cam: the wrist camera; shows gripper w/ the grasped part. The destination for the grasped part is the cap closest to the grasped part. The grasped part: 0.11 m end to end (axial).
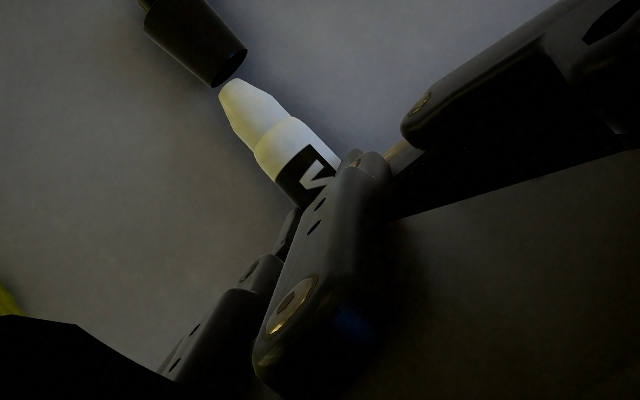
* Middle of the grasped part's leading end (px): [229, 88]
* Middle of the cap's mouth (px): [228, 67]
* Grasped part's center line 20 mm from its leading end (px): [277, 139]
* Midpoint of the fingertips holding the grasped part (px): [346, 205]
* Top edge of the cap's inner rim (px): [246, 49]
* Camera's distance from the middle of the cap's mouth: 15.2 cm
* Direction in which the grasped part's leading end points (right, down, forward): [-0.68, -0.73, 0.12]
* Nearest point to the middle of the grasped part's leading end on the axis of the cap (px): [240, 79]
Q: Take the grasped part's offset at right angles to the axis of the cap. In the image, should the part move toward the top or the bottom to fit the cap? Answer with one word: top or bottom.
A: top
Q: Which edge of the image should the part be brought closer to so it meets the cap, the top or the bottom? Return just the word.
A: top
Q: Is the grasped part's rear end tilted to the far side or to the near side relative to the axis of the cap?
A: Near side
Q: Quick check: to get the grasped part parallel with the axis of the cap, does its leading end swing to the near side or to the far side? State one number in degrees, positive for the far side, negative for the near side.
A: -10
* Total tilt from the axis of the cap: 10°
